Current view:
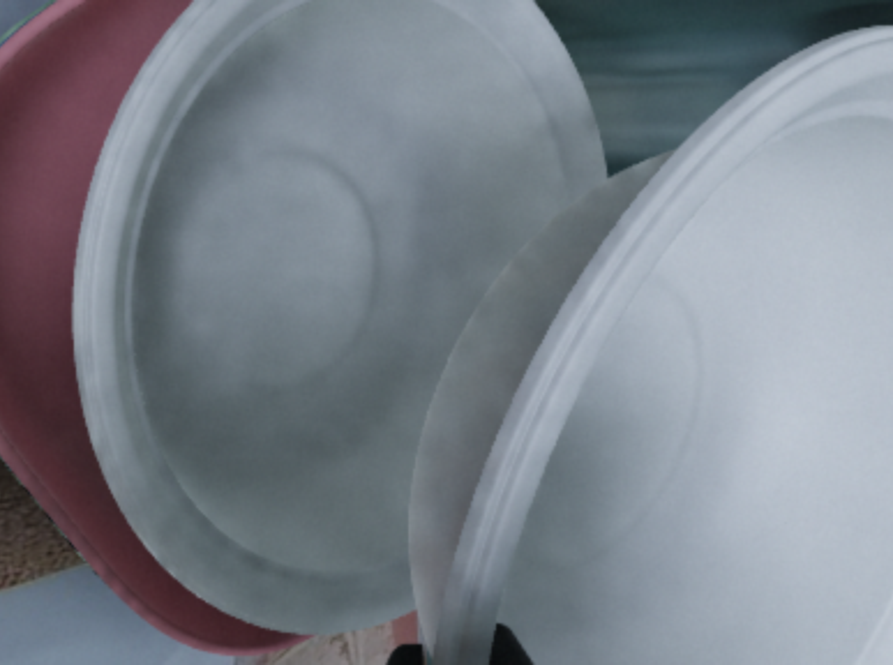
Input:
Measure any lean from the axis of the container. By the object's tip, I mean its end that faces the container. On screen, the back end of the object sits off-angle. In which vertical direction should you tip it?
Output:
Up
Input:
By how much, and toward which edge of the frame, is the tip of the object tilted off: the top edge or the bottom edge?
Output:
9° toward the top edge
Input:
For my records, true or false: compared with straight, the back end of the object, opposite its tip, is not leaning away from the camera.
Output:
True
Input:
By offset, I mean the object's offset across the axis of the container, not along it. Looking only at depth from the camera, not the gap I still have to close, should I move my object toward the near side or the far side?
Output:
Toward the near side.
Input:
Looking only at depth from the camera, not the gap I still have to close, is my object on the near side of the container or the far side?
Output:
It's on the far side.
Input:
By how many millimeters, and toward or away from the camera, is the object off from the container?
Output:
9.3 mm away from the camera.
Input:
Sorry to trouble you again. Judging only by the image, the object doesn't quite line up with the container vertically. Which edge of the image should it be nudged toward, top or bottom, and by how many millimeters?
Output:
Top, 15.5 mm
